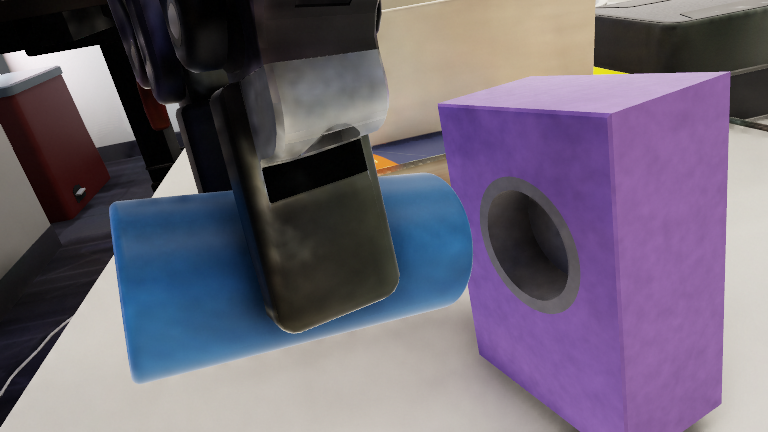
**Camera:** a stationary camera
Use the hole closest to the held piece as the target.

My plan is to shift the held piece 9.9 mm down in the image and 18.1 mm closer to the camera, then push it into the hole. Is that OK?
Not yet. That move goes the wrong way. Tilt the held piece's tail end 10° down in the image and 10° farther from the camera, pivoting on its leading end. Shift the held piece 9.9 mm down in the image and 18.1 mm farther from the camera. Then guide it straight in.
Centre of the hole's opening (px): (524, 245)
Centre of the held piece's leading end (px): (432, 239)
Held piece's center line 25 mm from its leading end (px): (325, 257)
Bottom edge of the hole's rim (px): (549, 300)
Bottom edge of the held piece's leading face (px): (450, 306)
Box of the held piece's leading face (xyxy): [397, 172, 475, 306]
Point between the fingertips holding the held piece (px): (298, 288)
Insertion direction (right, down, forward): [0.88, -0.32, 0.36]
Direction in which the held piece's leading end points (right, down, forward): [0.87, -0.12, 0.48]
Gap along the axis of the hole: 32.8 mm
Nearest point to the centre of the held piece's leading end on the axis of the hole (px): (420, 291)
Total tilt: 14°
